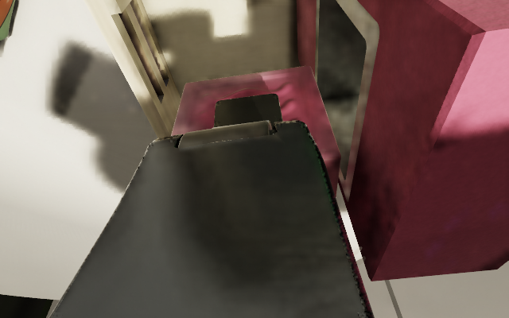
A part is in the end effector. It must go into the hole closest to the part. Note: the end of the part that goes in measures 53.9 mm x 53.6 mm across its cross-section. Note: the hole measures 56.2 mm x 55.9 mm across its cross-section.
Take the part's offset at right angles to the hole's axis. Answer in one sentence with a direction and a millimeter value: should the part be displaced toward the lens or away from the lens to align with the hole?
It should be displaced 4.7 mm toward the lens.
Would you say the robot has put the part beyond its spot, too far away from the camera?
Yes
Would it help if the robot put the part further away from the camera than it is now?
No
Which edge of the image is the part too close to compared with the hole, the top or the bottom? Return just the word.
bottom
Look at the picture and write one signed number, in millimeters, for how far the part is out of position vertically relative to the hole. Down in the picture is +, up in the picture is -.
+28.1 mm
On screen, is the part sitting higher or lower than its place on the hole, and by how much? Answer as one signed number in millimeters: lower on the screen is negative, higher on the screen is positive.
-28.1 mm
